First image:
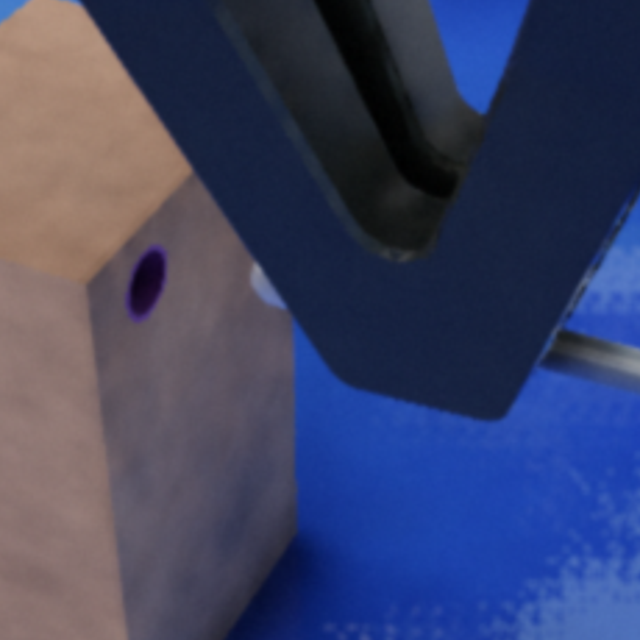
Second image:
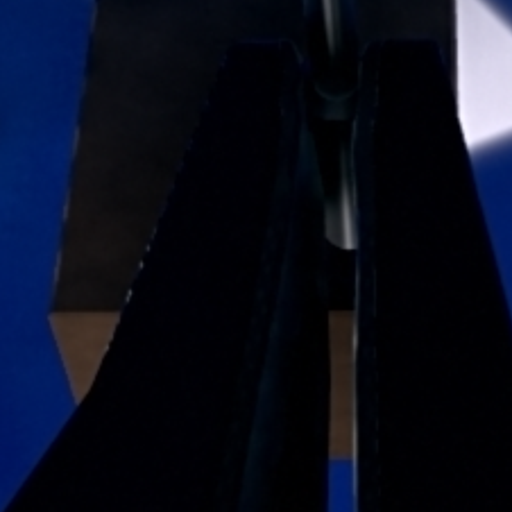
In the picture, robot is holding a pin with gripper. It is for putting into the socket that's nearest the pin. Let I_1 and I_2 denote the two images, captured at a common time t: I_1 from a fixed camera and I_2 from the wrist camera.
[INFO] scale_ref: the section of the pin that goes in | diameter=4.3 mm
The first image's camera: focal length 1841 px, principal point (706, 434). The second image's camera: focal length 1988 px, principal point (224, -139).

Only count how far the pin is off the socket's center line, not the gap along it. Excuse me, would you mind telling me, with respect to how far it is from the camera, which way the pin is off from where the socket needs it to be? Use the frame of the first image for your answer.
Too near the camera
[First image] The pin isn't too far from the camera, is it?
No, it isn't.
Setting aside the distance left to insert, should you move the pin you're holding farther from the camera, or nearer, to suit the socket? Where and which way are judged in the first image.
Farther
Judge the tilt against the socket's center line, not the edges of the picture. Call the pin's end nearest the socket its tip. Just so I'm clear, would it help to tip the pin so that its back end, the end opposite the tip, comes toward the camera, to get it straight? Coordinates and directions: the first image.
No
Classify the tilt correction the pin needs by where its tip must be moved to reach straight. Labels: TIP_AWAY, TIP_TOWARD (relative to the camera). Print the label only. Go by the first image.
TIP_TOWARD
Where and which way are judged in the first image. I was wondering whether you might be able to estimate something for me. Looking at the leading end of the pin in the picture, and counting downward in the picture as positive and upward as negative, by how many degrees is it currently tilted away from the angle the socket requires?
+2°
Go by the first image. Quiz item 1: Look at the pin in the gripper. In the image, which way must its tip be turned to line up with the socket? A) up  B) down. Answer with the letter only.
A
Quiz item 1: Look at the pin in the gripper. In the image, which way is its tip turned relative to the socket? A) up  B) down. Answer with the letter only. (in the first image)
B
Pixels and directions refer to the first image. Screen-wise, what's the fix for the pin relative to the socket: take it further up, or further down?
Take it further down on the screen.
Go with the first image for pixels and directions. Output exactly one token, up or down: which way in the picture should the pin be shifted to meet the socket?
down
